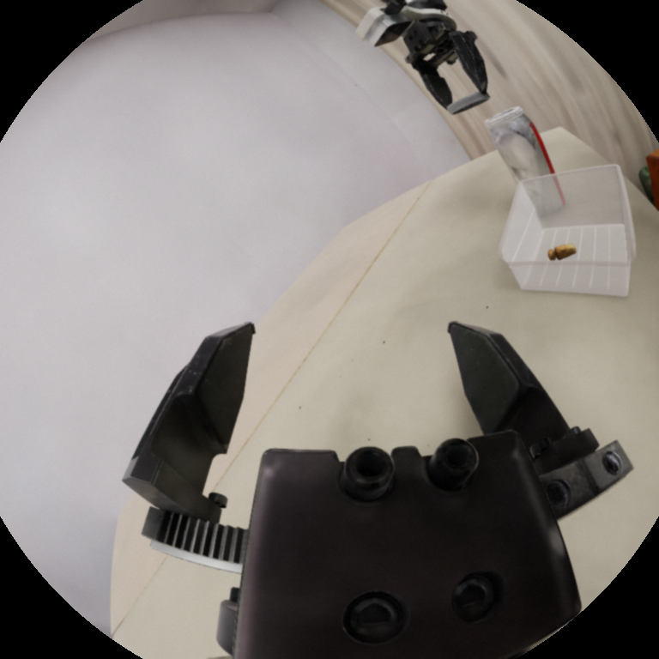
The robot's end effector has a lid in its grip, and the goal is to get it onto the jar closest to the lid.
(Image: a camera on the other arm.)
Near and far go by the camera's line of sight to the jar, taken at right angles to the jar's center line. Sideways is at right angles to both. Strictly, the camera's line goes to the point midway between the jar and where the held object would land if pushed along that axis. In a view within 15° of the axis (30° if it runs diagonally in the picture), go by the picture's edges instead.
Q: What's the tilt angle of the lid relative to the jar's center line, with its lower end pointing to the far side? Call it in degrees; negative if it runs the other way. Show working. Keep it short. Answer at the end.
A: If it were straight, the lid would be seen about 90° from end-on
It's seen about 95° from end-on
Its top leans 95 - 90 = 5° to the far side, so its lower end points to the near side
Final answer: -5
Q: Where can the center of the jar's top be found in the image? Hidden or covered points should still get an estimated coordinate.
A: (501, 113)
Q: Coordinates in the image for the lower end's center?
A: (470, 106)
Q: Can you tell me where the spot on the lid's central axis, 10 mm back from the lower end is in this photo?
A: (465, 98)
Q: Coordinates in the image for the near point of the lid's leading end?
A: (468, 104)
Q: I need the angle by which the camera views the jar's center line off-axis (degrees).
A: 86
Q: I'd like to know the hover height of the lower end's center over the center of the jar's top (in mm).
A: 20.0
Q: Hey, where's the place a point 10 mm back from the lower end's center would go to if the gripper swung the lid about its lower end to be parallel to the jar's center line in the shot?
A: (465, 98)
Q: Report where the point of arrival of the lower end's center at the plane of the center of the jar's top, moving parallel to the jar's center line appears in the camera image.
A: (481, 122)
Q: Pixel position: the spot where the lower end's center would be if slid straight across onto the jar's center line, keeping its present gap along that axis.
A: (490, 96)
